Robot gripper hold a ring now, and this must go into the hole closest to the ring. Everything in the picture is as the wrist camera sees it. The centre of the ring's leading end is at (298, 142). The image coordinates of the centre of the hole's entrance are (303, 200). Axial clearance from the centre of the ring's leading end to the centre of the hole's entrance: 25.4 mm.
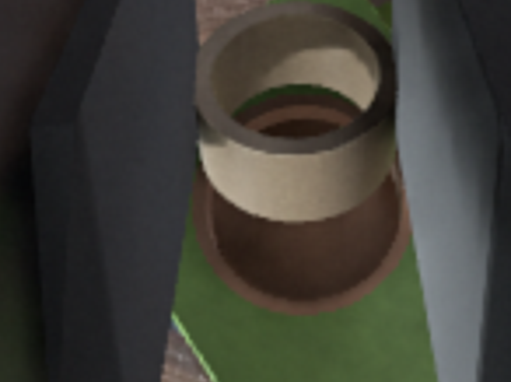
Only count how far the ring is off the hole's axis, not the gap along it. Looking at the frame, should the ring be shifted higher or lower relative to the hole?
Lower
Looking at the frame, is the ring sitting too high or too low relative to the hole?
Too high
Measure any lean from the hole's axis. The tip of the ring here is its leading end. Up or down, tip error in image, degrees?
Down 25°
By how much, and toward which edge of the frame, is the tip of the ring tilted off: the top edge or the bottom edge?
25° toward the bottom edge
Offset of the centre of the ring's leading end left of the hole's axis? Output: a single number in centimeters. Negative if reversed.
-0.02
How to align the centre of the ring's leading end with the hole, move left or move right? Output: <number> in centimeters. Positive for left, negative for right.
+0.02
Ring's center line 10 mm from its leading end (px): (295, 78)
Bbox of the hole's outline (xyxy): [205, 105, 402, 300]
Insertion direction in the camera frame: [0.01, 0.26, 0.97]
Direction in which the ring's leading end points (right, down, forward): [0.01, 0.64, 0.77]
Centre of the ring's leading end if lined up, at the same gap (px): (296, 157)
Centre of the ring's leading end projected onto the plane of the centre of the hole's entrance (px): (305, 188)
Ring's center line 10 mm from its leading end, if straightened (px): (294, 117)
